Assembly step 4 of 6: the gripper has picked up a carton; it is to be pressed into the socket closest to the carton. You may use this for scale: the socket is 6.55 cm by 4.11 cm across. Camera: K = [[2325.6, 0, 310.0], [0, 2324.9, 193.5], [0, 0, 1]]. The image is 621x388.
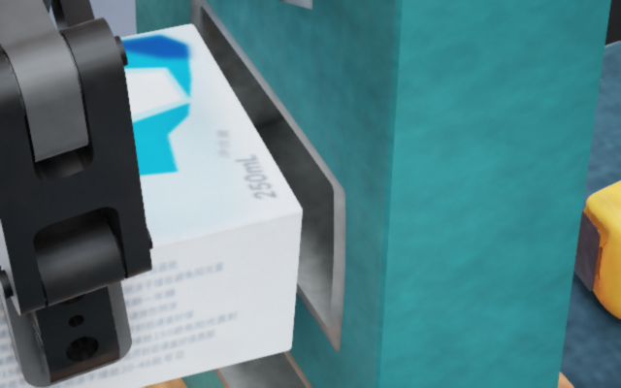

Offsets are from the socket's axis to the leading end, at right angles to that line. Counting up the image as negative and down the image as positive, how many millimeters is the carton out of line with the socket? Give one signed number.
+2.3 mm
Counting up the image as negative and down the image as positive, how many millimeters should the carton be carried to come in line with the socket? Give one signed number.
-2.3 mm
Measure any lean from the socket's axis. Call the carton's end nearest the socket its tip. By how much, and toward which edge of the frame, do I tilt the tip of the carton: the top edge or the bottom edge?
4.7° toward the top edge
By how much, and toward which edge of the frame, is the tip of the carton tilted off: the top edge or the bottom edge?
4.7° toward the bottom edge
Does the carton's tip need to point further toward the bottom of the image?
No
